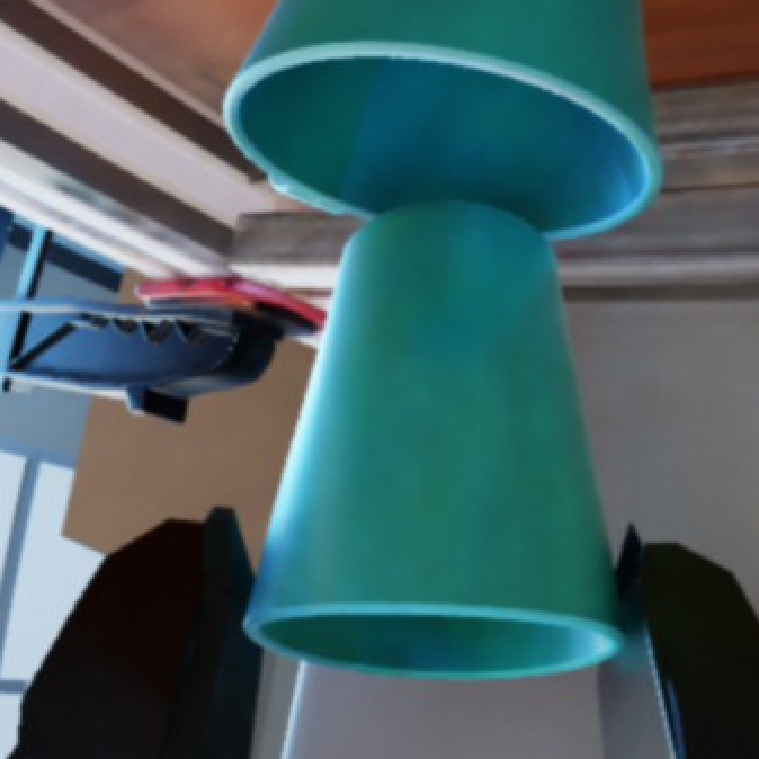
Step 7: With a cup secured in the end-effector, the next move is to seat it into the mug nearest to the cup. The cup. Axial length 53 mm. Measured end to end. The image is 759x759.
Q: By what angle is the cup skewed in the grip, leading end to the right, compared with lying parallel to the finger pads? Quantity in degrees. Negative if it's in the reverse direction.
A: 1

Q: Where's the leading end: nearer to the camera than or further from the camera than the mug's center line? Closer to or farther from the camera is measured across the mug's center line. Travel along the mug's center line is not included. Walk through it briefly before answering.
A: Leading end at (449, 265), mug at (438, 167)
Gap along the axis ≈ 9.7 mm
Pushed straight in, it lands at (460, 201)
Its miss has a component of 30.2 px further from the camera
Scale that way ≈ 2.68 px/mm
Offset = 30.2 / 2.68 = 11.3 mm
So: further

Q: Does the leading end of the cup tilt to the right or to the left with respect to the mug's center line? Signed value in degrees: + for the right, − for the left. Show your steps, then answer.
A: Leading end at (449, 265)
50 mm back along its center line: (434, 625)
If it were straight, that would be at (385, 624)
The difference has a component of 42.3 px to the right
At about 8.32 px/mm, that's 42.3 / 8.32 = 5.1 mm
Its tail end leans asin(5.1 / 50) = 6° that way, so its leading end points to the left
So: -6

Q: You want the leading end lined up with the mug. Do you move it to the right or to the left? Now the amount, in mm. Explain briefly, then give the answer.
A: Leading end at (449, 265), mug at (438, 167)
Gap along the axis ≈ 9.7 mm
Pushed straight in, it lands at (460, 201)
Its miss has a component of 27.3 px to the right
Scale that way ≈ 7.27 px/mm
Offset = 27.3 / 7.27 = 3.8 mm
So: 3.8 mm left

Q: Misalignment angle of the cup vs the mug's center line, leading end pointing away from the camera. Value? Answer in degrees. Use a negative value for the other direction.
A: 20

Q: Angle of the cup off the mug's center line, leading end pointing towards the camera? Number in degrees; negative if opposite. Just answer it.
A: -20
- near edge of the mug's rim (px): (451, 65)
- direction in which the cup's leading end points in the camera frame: [0.04, -0.74, 0.67]
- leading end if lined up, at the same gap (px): (425, 236)
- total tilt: 21 deg
